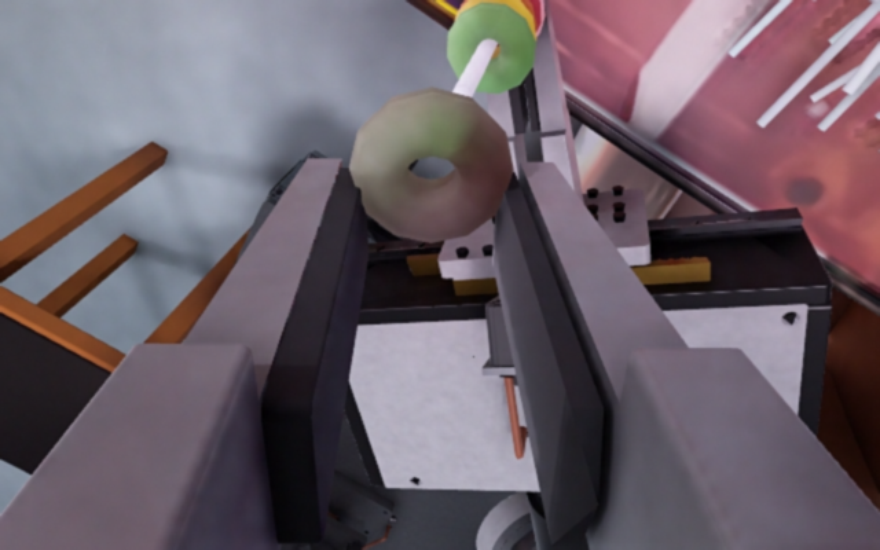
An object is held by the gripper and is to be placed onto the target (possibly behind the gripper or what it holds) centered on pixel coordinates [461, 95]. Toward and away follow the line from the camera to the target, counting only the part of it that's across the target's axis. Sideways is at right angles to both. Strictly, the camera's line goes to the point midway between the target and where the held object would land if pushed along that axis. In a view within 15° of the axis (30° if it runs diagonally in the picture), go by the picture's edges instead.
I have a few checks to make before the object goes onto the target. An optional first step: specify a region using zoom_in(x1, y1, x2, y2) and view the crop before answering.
zoom_in(300, 0, 580, 280)
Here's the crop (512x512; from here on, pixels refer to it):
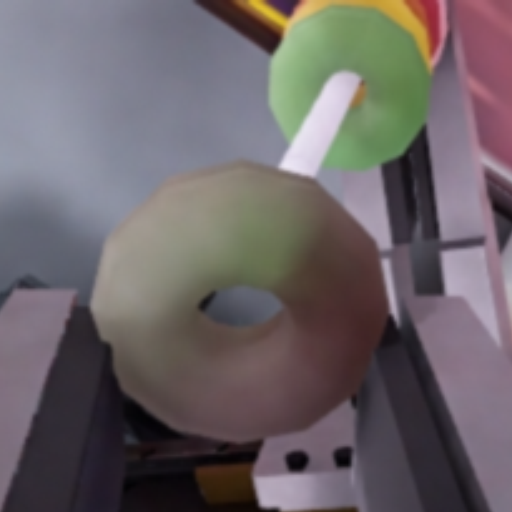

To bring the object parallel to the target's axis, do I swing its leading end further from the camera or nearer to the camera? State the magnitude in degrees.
Further, 2°

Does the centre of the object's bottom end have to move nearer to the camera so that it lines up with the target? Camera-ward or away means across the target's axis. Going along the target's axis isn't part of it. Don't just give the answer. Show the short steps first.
Leading end at (240, 274), target at (294, 174)
Gap along the axis ≈ 34.0 mm
Pushed straight on, it lands at (325, 125)
Its miss has a component of 58.1 px nearer to the camera
Scale that way ≈ 11.07 px/mm
Offset = 58.1 / 11.07 = 5.2 mm
Final answer: No

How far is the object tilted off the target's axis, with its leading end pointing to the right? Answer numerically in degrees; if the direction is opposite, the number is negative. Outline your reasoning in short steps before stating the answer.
Leading end at (240, 274)
10 mm back along its center line: (241, 365)
If it were straight, that would be at (202, 341)
The difference has a component of 46.4 px to the right
At about 17.39 px/mm, that's 46.4 / 17.39 = 2.7 mm
Its back end leans asin(2.7 / 10) = 16° that way, so its leading end points to the left
Final answer: -16
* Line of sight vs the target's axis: 21°
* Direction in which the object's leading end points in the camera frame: [-0.02, -0.67, 0.75]
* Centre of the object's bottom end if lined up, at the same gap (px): (200, 335)
